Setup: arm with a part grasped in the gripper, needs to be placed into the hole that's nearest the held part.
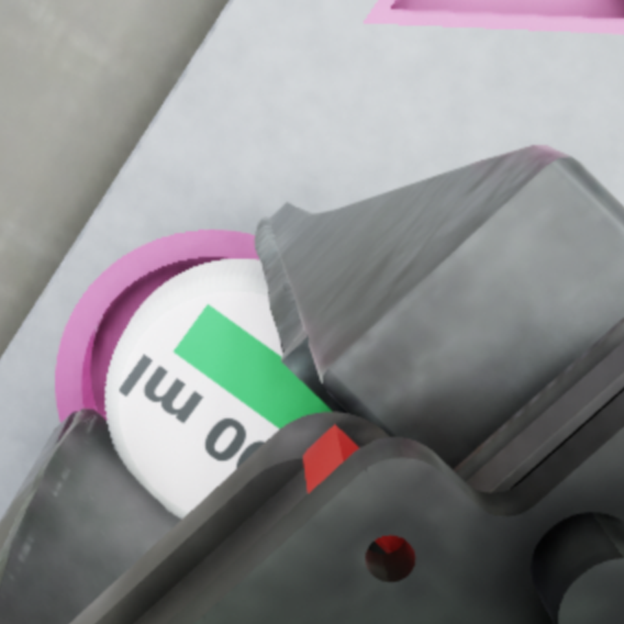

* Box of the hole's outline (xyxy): [81, 257, 353, 519]

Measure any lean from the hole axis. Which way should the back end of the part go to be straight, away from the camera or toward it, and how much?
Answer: Away from the camera, 4 degrees.

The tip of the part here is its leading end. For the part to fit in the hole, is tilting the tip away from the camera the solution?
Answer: No

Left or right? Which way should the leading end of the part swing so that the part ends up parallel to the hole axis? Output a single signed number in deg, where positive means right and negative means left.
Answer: -1
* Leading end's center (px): (241, 384)
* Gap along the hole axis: 11.2 mm
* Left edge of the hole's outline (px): (83, 359)
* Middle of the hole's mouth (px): (215, 390)
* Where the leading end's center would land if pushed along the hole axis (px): (246, 361)
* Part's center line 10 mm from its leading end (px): (236, 403)

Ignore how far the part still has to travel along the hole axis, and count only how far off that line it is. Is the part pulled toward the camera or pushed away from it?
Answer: pulled

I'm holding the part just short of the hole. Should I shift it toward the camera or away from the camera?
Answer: I should shift it away from the camera.
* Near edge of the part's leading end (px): (270, 261)
